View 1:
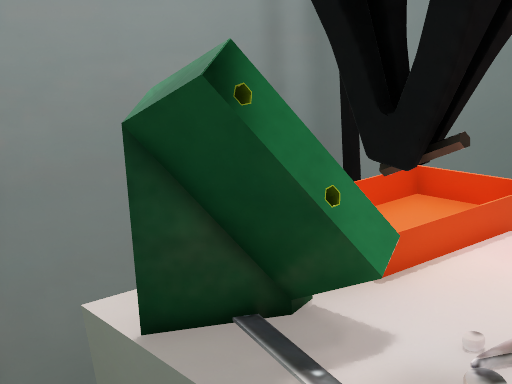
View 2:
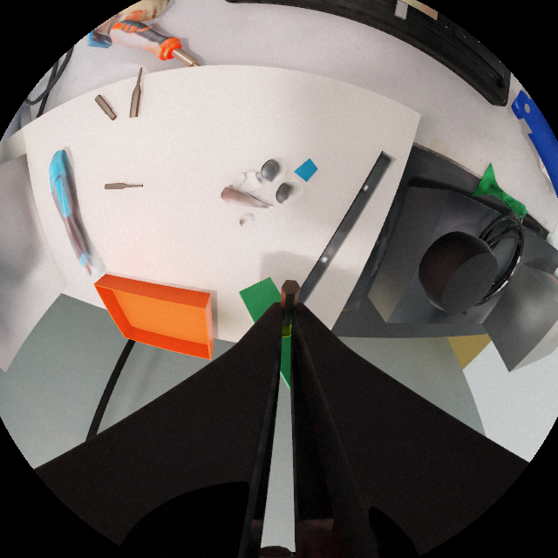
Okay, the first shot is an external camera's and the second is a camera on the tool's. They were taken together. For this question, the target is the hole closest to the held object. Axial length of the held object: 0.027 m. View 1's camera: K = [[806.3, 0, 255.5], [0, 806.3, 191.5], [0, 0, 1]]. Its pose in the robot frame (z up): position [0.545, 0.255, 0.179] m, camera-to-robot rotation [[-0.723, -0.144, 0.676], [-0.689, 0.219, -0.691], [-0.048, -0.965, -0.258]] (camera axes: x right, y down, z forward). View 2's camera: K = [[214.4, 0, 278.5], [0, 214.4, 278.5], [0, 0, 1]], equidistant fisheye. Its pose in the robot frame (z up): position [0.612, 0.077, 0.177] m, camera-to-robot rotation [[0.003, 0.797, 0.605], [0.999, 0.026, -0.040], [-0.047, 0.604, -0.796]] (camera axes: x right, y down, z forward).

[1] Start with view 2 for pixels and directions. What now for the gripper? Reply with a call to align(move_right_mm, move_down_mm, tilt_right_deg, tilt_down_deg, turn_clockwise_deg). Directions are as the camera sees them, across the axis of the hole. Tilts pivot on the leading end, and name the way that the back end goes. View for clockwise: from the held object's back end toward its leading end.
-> align(-0.1, -2.3, -2, 0, 0)

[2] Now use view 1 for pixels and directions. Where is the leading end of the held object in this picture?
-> (384, 169)

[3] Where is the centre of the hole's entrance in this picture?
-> (332, 196)

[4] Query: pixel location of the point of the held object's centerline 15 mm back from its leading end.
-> (427, 153)

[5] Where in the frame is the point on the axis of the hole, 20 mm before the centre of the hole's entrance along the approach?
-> (384, 177)

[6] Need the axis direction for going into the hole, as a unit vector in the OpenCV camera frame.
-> [-0.64, 0.26, 0.72]

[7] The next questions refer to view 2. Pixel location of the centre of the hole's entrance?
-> (285, 330)

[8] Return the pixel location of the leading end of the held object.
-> (286, 321)

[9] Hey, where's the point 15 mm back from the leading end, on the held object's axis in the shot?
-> (288, 305)

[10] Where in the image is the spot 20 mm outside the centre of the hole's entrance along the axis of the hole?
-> (286, 316)

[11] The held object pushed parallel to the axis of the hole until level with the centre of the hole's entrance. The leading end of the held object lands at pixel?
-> (286, 335)

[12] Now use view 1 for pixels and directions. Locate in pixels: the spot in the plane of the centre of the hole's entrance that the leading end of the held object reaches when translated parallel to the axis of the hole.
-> (329, 189)
